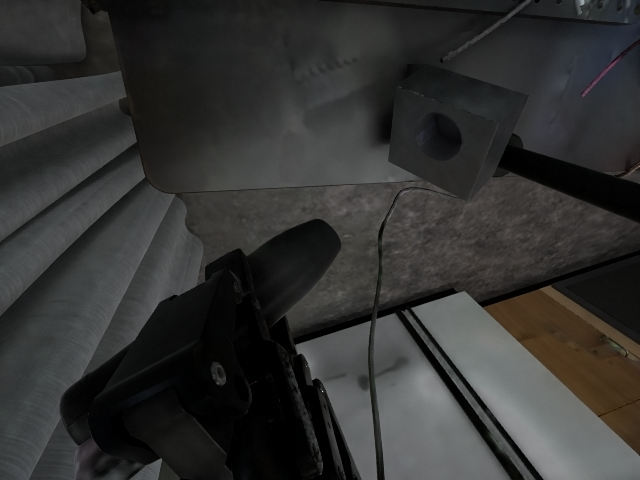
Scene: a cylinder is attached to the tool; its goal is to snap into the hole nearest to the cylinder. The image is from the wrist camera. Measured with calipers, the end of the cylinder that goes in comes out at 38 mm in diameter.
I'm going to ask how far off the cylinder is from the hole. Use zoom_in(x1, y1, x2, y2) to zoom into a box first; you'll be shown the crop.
zoom_in(270, 10, 630, 370)
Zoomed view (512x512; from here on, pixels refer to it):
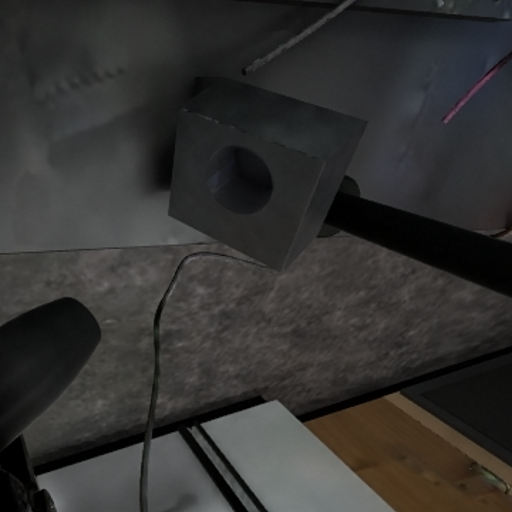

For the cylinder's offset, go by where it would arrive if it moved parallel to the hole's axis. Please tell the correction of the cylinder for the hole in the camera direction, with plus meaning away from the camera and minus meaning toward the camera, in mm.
+11.0 mm
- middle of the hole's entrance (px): [237, 181]
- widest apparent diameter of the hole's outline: 74 px
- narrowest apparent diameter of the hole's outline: 61 px
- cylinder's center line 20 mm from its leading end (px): [49, 346]
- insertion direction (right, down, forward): [0.70, -0.60, 0.38]
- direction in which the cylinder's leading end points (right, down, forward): [0.71, -0.59, 0.39]
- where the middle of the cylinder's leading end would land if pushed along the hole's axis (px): [252, 173]
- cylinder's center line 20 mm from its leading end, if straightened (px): [49, 346]
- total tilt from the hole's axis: 1°
